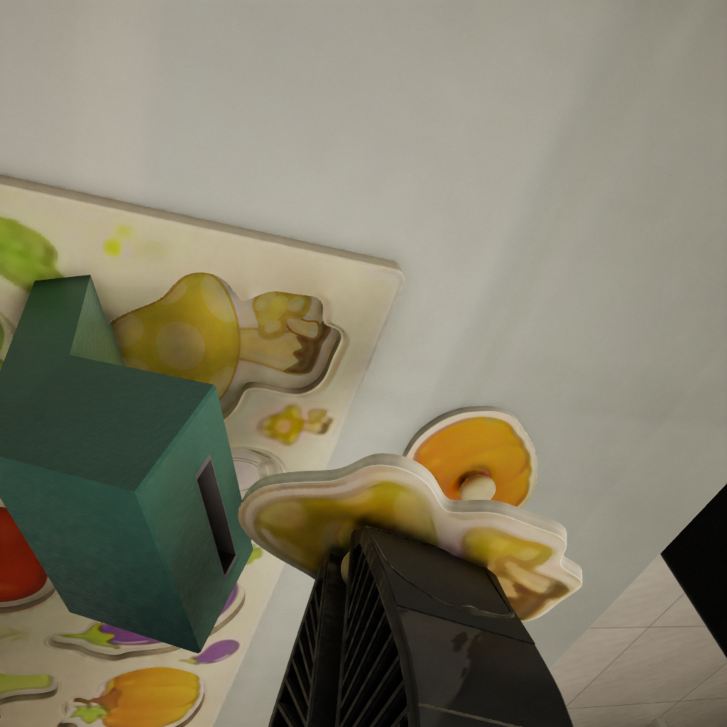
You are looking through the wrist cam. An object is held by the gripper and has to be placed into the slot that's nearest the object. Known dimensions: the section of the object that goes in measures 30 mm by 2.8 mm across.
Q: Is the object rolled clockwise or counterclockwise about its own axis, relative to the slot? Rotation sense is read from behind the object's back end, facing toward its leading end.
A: counterclockwise

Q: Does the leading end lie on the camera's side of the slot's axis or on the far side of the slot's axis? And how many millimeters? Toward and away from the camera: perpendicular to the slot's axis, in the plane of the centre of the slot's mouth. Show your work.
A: Leading end at (240, 515), slot at (218, 520)
Gap along the axis ≈ 5.5 mm
Pushed straight in, it lands at (216, 508)
Its miss has a component of 5.0 px towards the camera
Scale that way ≈ 1.93 px/mm
Offset = 5.0 / 1.93 = 2.6 mm
Final answer: 2.6 mm to the camera's side

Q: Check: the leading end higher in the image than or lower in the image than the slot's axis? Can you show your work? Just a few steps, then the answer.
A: Leading end at (240, 515), slot at (218, 520)
Gap along the axis ≈ 5.5 mm
Pushed straight in, it lands at (216, 508)
Its miss has a component of 10.9 px up in the image
Scale that way ≈ 4.97 px/mm
Offset = 10.9 / 4.97 = 2.2 mm
Final answer: higher

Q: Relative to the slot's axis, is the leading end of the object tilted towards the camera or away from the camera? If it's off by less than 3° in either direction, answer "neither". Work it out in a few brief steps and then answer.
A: If it were straight, the object would be seen about 68° from end-on
It's seen about 70° from end-on
Its back end leans 70 - 68 = 2° away from the camera, so its leading end points towards the camera
Final answer: neither

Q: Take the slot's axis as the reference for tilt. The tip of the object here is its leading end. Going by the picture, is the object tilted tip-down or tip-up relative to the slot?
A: tip-down

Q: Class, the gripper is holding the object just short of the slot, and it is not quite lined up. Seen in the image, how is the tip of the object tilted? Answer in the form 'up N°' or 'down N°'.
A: down 4°
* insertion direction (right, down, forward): [-0.95, -0.18, 0.24]
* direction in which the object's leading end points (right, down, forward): [-0.97, -0.12, 0.19]
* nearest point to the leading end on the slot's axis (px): (242, 526)
